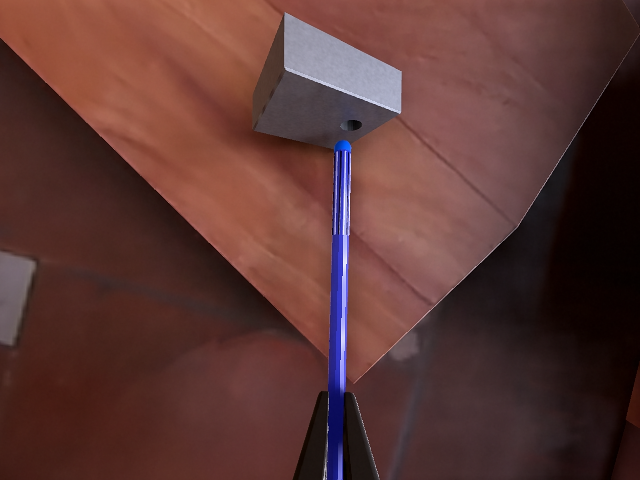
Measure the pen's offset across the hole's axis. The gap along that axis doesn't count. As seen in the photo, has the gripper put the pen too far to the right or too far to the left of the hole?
It has put it too far to the left.

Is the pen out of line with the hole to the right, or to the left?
left

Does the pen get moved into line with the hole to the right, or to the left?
right

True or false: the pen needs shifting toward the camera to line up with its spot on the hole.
True

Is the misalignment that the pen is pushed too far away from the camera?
Yes

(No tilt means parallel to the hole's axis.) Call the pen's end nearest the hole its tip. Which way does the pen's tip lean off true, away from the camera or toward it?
Away

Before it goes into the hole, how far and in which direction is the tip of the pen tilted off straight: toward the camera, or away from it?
4° away from the camera

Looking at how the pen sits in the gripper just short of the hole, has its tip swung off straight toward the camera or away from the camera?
Its tip has swung 4° away from the camera.
